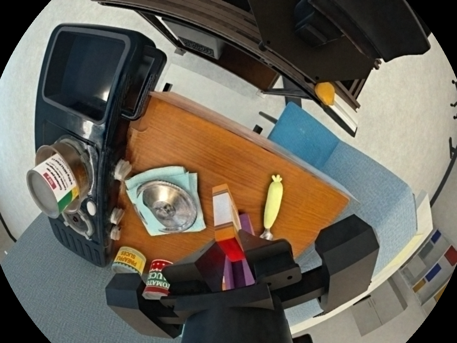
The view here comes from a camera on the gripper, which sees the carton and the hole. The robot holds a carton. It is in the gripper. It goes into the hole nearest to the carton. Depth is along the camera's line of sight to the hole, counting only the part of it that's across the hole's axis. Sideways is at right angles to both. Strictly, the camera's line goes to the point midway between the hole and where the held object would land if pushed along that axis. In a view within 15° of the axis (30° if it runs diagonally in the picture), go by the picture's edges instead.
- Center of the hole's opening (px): [235, 264]
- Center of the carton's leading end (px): [235, 233]
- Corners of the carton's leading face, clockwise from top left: [225, 213], [237, 209], [247, 258], [231, 262]
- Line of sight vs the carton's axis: 35.3°
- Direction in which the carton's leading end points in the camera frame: [0.30, 0.77, 0.57]
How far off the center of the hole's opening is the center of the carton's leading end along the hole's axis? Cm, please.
Can't tell exactly from this far: about 2.50 to 4.80 cm. A closer look would settle it.
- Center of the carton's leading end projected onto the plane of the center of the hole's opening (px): [241, 244]
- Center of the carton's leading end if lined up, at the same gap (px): [227, 255]
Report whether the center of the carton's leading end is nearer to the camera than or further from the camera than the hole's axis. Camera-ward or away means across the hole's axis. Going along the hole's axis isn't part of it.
Further
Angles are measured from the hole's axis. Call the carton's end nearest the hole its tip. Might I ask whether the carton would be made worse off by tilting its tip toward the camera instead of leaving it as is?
Yes
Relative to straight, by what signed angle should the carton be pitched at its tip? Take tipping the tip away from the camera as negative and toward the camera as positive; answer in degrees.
-3.2°
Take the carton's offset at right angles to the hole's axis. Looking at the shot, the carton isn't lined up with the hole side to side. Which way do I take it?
Left
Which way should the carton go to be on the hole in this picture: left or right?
left
